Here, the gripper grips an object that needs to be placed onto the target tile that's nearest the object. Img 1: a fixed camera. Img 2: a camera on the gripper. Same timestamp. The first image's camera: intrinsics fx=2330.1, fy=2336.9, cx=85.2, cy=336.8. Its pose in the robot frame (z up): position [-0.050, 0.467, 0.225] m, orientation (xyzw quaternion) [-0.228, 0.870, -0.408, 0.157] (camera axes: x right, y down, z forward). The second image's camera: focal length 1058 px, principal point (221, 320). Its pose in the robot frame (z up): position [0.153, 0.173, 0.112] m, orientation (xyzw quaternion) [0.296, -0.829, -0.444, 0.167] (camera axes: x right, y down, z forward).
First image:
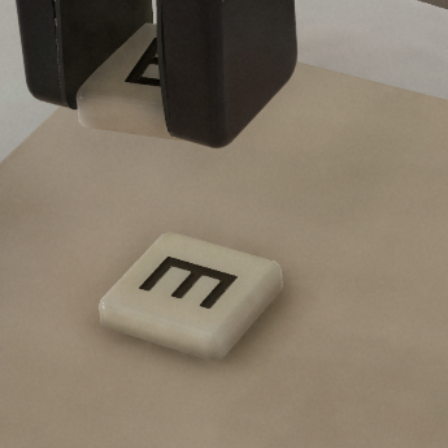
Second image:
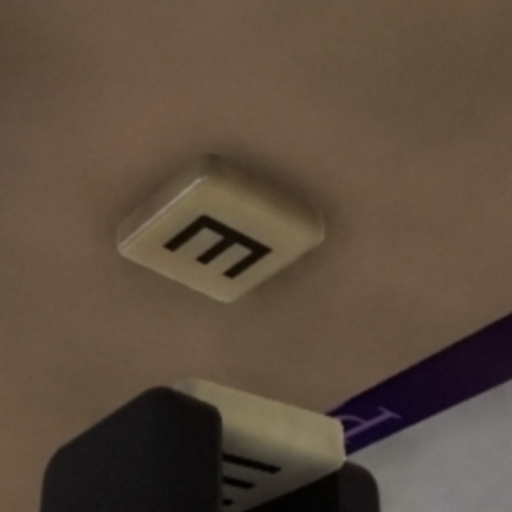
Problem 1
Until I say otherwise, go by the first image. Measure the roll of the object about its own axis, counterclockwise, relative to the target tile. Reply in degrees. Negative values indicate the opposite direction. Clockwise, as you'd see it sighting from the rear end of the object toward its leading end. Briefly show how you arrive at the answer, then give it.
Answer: Across its leading end, its midline runs from (103, 87) to (241, 106)
Matched to the target tile, that would run from (108, 81) to (236, 112)
So it's rolled about 10° counterclockwise
So: +10

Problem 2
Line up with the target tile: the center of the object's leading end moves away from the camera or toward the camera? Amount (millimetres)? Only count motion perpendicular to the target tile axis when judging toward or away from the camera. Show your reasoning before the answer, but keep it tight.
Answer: The first image: leading end at (171, 96), target tile at (190, 281)
The second image: leading end at (221, 436), target tile at (220, 247)
Let g be the gap along the axis, d the offset away from the first image's camera, and s the offset to the right in the first image
s ≈ -0.6 mm
In the first image it looks 24.1 mm out along the axis: 0.8 g + 0.6 d = 24.1
In the second image it looks 20.0 mm out along the axis: 0.8 g - 0.6 d + 0.08 s = 20.0
Solving: g = 27.6 mm, d = 3.4 mm
So: Toward, 3.4 mm
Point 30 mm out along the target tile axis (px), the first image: (176, 95)
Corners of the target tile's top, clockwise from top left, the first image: (164, 226), (286, 260), (217, 340), (92, 302)
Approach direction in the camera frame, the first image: [0.09, 0.78, 0.62]
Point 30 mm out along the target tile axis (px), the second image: (223, 470)
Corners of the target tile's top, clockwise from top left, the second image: (110, 254), (209, 173), (332, 240), (229, 309)
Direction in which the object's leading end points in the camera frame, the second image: [0.00, -0.84, 0.55]
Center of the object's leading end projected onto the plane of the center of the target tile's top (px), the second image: (218, 230)
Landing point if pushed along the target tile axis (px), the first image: (184, 267)

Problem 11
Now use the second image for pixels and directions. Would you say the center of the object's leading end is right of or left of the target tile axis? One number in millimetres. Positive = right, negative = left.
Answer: -0.2
